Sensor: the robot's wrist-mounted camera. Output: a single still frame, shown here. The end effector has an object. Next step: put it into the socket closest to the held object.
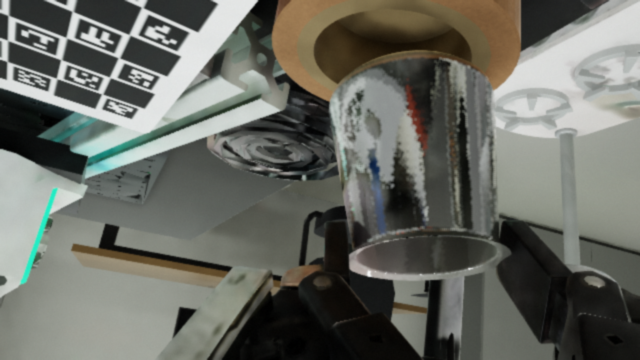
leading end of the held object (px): (408, 96)
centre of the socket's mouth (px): (390, 60)
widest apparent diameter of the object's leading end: 149 px
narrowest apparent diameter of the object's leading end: 85 px
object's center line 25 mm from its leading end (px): (412, 150)
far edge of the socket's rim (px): (388, 98)
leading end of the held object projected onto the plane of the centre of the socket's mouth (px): (411, 60)
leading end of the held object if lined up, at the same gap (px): (386, 96)
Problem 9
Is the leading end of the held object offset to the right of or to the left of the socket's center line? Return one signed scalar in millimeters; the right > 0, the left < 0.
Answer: 8.4
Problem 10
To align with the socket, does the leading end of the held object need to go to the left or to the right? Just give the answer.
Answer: left
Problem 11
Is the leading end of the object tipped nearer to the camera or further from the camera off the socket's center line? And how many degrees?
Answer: 6 deg further
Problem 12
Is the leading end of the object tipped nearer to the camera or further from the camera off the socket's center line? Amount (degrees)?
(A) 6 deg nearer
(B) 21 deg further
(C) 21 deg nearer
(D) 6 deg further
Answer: D
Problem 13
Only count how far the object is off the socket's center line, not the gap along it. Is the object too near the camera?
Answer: Yes
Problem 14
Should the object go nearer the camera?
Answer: No
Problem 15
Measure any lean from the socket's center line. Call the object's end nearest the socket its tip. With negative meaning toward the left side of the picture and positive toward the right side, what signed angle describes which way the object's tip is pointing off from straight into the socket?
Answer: -8°
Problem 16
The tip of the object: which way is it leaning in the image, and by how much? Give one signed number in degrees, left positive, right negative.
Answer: 8°
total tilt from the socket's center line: 10 deg
